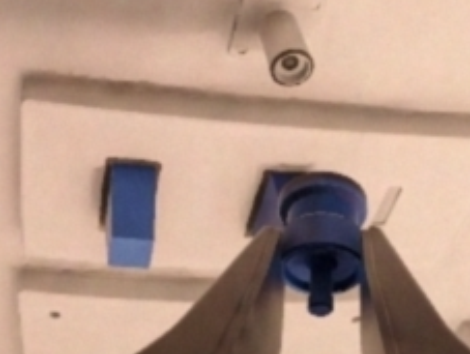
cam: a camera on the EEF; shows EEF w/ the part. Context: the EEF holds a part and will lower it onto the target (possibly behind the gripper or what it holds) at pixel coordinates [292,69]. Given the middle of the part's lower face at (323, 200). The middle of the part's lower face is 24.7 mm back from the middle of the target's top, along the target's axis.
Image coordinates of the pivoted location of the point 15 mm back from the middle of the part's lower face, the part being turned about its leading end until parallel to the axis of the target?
(346, 270)

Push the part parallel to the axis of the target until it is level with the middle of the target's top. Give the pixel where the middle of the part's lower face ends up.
(293, 110)

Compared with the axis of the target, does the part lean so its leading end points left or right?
Right

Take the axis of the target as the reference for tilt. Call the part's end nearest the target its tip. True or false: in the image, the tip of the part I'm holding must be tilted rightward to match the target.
False

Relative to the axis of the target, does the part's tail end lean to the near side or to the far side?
Near side

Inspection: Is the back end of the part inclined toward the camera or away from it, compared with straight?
The back end is inclined 4.5° toward the camera.

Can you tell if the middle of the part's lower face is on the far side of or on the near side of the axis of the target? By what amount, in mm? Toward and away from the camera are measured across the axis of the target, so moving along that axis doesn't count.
9.5 mm to the far side

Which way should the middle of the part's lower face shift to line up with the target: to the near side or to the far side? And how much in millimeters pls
9.5 mm to the near side
